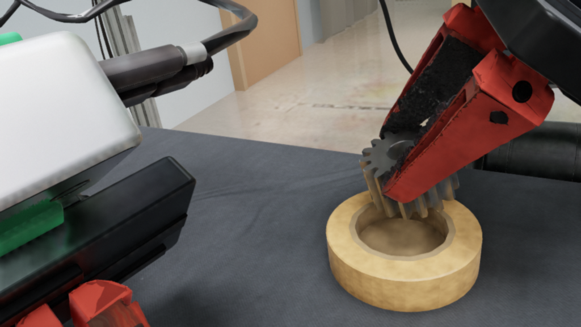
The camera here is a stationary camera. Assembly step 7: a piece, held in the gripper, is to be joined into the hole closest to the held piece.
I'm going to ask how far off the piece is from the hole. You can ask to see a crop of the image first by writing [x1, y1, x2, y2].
[290, 60, 520, 290]
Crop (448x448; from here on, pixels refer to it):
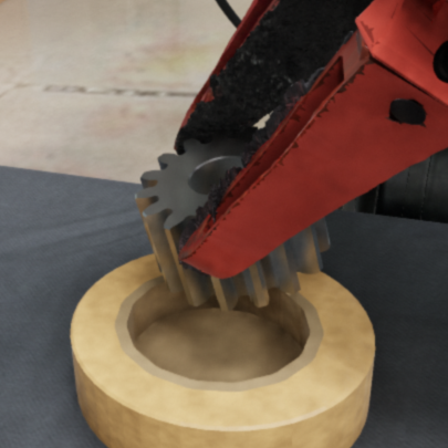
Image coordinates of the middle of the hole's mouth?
(215, 322)
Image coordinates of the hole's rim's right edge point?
(309, 326)
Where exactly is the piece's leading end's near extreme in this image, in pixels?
(245, 311)
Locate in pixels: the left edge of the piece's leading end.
(160, 264)
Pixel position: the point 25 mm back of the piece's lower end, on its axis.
(220, 175)
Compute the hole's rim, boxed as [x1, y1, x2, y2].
[127, 273, 310, 382]
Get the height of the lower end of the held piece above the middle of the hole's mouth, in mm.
10.1 mm
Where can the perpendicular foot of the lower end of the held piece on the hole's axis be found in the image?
(215, 289)
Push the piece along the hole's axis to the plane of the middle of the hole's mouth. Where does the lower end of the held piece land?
(241, 286)
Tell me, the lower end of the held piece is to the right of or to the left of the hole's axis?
Right
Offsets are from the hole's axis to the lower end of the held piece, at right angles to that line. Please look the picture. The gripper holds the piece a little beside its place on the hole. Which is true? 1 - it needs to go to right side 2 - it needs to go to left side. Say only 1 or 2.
2
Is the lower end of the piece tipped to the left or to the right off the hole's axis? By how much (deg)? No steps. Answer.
Right, 12.0 degrees
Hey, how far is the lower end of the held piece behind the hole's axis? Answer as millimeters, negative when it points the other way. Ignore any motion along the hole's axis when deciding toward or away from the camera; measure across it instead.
16.0
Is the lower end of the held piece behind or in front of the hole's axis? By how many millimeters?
Behind, 16.0 mm
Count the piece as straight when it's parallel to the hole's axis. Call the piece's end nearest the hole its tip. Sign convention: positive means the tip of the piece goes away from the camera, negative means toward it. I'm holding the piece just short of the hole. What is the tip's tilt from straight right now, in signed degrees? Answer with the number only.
7.1
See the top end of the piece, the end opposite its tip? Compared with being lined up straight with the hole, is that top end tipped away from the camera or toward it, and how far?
Toward the camera, 7.1 degrees.
